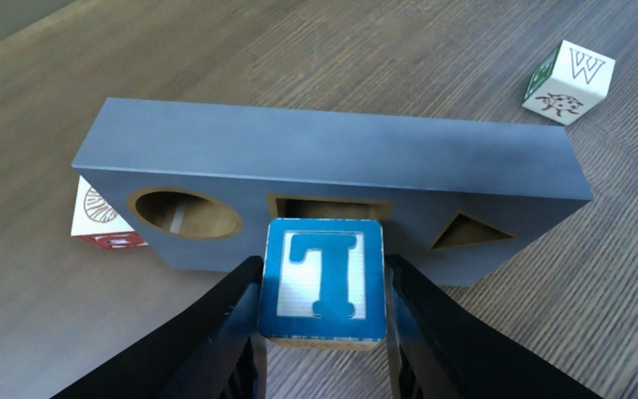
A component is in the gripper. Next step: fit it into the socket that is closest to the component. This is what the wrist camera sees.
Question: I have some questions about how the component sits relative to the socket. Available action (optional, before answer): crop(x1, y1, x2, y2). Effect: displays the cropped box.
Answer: crop(230, 110, 460, 340)
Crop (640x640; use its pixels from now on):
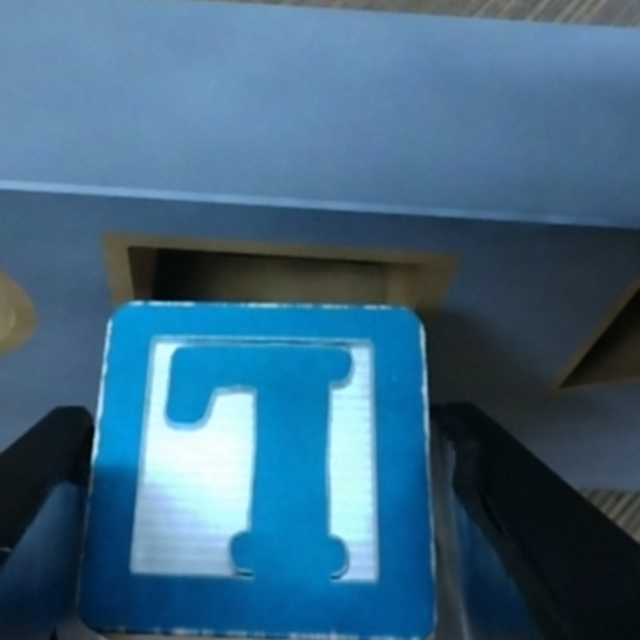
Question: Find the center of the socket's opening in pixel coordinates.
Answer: [271, 323]
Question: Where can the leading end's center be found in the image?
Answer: [269, 358]
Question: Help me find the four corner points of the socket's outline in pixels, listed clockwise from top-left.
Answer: [126, 245], [433, 264], [384, 384], [144, 369]
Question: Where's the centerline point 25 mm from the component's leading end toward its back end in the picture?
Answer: [261, 596]
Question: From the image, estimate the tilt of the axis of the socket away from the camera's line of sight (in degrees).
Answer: 63.1°
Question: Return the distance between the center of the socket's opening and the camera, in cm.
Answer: 11.1 cm
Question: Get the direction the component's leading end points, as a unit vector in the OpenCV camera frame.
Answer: [0.04, -0.88, 0.47]
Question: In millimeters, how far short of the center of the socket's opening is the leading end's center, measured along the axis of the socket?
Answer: 6.4 mm
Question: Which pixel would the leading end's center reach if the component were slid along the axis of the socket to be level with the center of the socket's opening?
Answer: [271, 306]
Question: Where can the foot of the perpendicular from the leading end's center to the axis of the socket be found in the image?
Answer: [269, 373]
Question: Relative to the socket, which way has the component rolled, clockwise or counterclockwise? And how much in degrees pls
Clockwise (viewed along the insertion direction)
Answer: Counterclockwise, 4.6°
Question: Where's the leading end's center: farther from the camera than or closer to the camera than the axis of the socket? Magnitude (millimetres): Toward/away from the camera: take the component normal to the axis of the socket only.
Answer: Closer, 4.1 mm
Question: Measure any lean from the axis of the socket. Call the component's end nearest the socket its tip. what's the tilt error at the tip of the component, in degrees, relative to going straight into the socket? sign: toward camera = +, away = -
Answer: +3.3°
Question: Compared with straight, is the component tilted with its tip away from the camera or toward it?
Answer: It's tilted with its tip toward the camera.
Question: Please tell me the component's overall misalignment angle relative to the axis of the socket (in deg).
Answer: 3.4°
